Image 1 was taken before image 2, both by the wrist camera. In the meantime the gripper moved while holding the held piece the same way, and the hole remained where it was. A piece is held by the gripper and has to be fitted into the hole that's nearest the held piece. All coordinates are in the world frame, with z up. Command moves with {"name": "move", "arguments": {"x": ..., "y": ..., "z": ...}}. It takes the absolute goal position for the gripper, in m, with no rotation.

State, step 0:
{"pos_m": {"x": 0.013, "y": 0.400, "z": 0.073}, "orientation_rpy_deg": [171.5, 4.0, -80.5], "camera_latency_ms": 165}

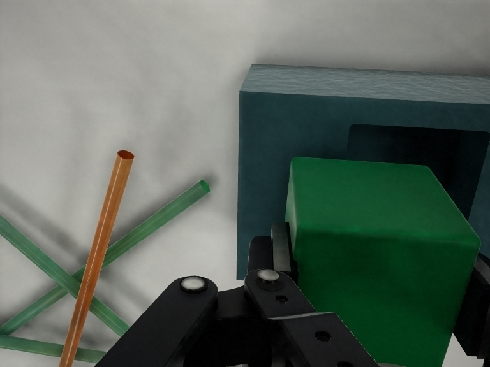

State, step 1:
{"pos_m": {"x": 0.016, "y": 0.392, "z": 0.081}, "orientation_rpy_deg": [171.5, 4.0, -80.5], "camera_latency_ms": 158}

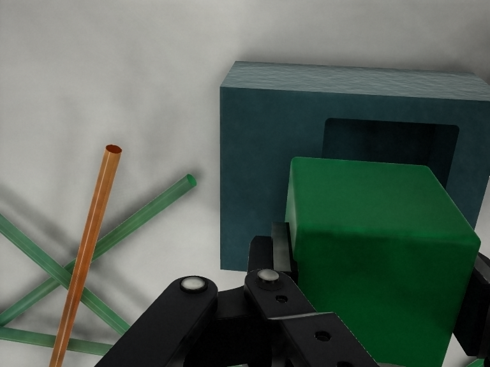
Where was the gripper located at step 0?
{"x": 0.013, "y": 0.400, "z": 0.073}
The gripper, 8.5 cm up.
{"name": "move", "arguments": {"x": 0.016, "y": 0.392, "z": 0.166}}
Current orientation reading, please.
[171.5, 4.0, -80.5]
